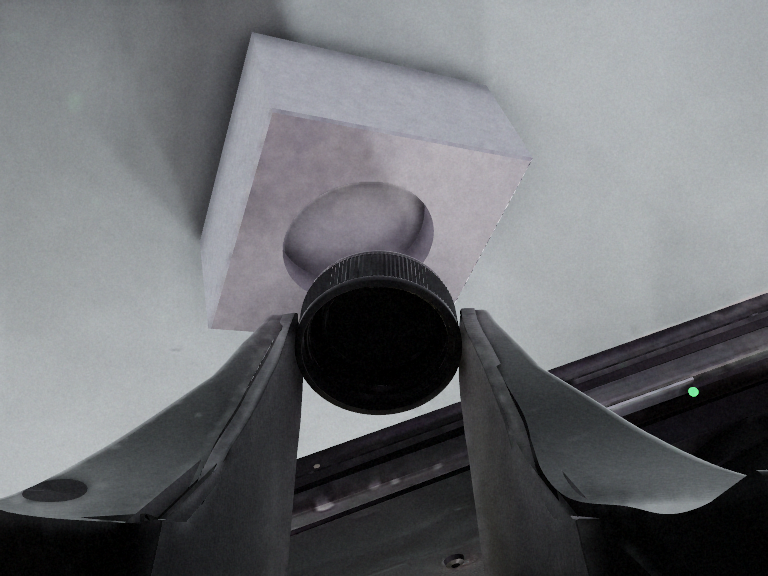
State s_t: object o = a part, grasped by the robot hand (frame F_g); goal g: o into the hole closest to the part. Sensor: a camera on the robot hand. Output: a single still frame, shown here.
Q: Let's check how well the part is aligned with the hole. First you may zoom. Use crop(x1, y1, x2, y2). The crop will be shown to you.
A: crop(210, 80, 570, 440)
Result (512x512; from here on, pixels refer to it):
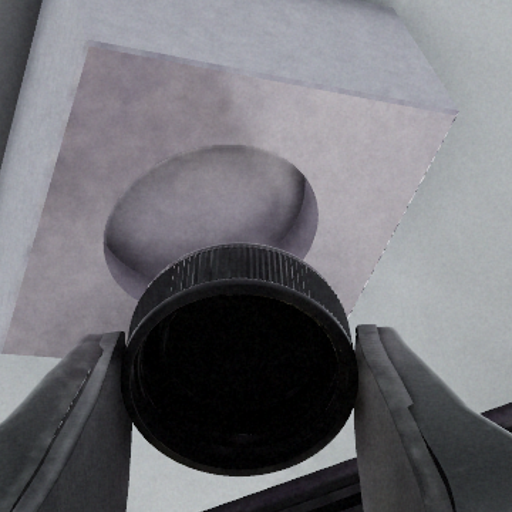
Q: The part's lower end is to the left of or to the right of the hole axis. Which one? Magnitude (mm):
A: left, 0.5 mm
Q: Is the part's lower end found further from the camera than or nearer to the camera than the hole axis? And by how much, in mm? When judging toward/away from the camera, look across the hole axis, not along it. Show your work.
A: Leading end at (239, 331), hole at (212, 235)
Gap along the axis ≈ 18.7 mm
Pushed straight in, it lands at (211, 243)
Its miss has a component of 7.7 px further from the camera
Scale that way ≈ 5.03 px/mm
Offset = 7.7 / 5.03 = 1.5 mm
Final answer: further, 1.5 mm
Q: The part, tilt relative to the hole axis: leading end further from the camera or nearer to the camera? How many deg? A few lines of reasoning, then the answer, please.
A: Leading end at (239, 331)
10 mm back along its center line: (239, 374)
If it were straight, that would be at (256, 385)
The difference has a component of 12.9 px nearer to the camera
At about 5.02 px/mm, that's 12.9 / 5.02 = 2.6 mm
Its rear end leans asin(2.6 / 10) = 15° that way, so its leading end points further from the camera
Final answer: further, 15°
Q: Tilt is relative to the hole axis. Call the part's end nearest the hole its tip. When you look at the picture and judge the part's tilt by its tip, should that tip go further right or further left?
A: The tip should go further left.
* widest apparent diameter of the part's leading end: 213 px
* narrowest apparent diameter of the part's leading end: 178 px
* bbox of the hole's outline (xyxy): [103, 144, 318, 314]
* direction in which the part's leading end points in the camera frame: [-0.01, -0.52, 0.85]
